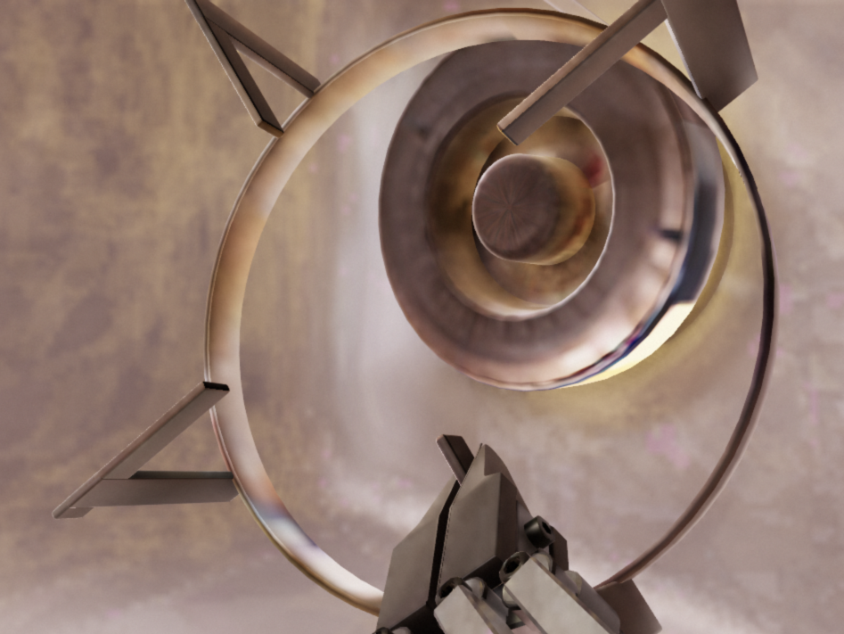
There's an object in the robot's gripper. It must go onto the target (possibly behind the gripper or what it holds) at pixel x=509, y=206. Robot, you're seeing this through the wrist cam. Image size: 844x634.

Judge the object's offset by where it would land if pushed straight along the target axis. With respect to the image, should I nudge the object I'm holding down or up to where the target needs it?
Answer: up

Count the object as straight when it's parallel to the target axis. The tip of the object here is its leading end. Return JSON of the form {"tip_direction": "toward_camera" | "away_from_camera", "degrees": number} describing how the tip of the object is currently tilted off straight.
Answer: {"tip_direction": "away_from_camera", "degrees": 9}

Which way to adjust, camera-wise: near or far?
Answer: Far.

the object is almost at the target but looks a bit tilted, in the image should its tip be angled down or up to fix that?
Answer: its tip should be angled up.

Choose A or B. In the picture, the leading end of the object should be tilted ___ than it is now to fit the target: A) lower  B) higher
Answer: B

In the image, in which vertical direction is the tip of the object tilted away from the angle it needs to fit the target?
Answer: Down
